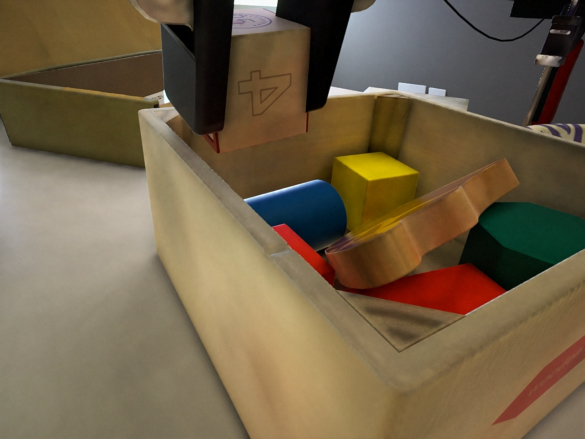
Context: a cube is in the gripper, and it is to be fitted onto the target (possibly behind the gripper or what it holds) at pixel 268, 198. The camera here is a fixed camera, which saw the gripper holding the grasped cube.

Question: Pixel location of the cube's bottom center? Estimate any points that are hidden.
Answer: (244, 124)

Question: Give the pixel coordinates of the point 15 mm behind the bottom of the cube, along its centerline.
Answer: (242, 76)

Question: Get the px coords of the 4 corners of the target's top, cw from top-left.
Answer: (185, 212), (318, 177), (336, 186), (199, 226)

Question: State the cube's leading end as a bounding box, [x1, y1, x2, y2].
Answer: [184, 101, 308, 155]

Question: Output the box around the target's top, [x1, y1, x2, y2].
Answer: [185, 177, 336, 226]

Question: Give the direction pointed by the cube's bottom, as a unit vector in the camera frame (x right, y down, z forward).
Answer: [-0.04, 0.78, 0.63]

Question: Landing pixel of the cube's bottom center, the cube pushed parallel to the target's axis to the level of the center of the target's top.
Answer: (244, 210)

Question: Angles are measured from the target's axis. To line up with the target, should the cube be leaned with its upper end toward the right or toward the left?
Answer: Its upper end should be leaned toward the right.

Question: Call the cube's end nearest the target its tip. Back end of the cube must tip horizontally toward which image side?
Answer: Right

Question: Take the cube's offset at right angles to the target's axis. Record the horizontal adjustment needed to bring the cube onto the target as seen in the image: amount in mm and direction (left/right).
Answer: 8.4 mm right

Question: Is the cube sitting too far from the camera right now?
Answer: No

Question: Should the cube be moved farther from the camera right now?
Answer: Yes

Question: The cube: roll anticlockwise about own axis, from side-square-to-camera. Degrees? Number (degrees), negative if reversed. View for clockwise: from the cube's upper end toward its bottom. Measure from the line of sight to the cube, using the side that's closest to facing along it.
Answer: 24

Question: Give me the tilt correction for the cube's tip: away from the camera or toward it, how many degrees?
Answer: Toward the camera, 9°

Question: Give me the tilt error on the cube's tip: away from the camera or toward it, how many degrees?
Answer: Away from the camera, 9°

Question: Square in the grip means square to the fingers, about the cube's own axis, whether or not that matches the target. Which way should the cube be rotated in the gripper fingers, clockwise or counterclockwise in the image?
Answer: Counterclockwise

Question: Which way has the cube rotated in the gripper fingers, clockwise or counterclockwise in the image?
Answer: Clockwise

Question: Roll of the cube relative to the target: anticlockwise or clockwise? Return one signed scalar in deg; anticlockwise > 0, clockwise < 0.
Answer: -7

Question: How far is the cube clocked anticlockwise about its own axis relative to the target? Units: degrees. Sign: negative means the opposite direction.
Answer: -7
